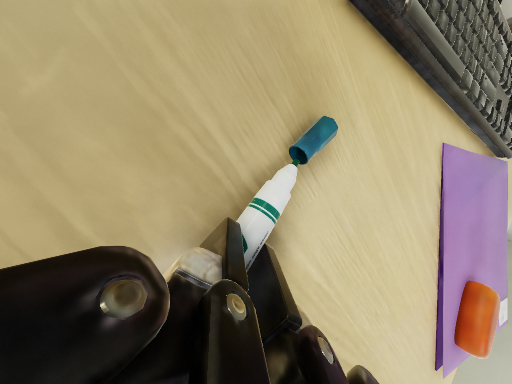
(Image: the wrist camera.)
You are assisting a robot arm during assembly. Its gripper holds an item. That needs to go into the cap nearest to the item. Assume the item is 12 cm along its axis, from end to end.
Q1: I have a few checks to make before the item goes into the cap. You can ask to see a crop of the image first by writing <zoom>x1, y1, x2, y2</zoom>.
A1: <zoom>230, 130, 330, 230</zoom>
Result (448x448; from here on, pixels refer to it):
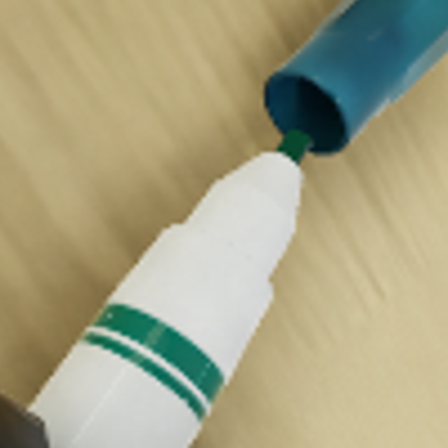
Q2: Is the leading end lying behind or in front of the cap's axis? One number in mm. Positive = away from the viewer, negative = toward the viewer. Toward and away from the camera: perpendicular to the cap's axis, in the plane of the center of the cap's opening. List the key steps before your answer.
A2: Leading end at (304, 132), cap at (304, 115)
Gap along the axis ≈ 3.6 mm
Pushed straight in, it lands at (320, 116)
Its miss has a component of 10.2 px toward the viewer
Scale that way ≈ 4.59 px/mm
Offset = 10.2 / 4.59 = 2.2 mm
Answer: -2.2
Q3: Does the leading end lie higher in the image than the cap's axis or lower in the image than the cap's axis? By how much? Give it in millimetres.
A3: lower, 1.8 mm
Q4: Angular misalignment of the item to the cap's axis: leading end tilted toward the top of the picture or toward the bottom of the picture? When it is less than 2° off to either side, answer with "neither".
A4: up
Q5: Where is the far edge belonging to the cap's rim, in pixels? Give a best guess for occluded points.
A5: (285, 135)
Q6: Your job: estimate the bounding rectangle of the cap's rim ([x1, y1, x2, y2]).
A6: [267, 75, 344, 152]
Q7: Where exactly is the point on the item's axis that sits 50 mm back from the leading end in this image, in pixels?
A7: (101, 442)
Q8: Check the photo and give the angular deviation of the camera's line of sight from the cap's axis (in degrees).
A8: 53°
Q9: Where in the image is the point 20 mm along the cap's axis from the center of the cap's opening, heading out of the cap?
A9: (213, 205)
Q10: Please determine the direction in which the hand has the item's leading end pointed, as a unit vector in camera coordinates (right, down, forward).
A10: [0.55, -0.77, 0.33]
